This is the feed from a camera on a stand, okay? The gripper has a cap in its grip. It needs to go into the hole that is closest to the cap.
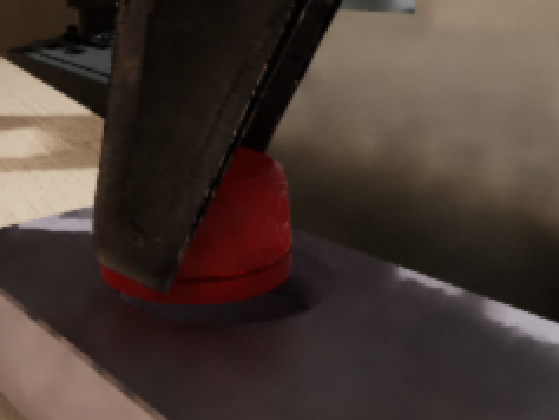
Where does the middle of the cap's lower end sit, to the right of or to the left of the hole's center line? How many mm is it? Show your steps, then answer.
Lower end at (194, 264), hole at (222, 275)
Gap along the axis ≈ 3.5 mm
Pushed straight in, it lands at (195, 285)
Its miss has a component of 27.5 px left
Scale that way ≈ 6.09 px/mm
Offset = 27.5 / 6.09 = 4.5 mm
Answer: 4.5 mm left
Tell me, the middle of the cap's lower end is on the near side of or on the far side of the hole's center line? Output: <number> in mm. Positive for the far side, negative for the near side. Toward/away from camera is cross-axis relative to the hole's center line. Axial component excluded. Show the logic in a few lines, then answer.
Lower end at (194, 264), hole at (222, 275)
Gap along the axis ≈ 3.5 mm
Pushed straight in, it lands at (195, 285)
Its miss has a component of 9.8 px to the near side
Scale that way ≈ 2.41 px/mm
Offset = 9.8 / 2.41 = 4.1 mm
Answer: -4.1
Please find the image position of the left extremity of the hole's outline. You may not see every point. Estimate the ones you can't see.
(114, 276)
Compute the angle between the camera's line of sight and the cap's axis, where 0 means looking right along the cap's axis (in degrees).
68
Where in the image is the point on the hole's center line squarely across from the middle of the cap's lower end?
(221, 255)
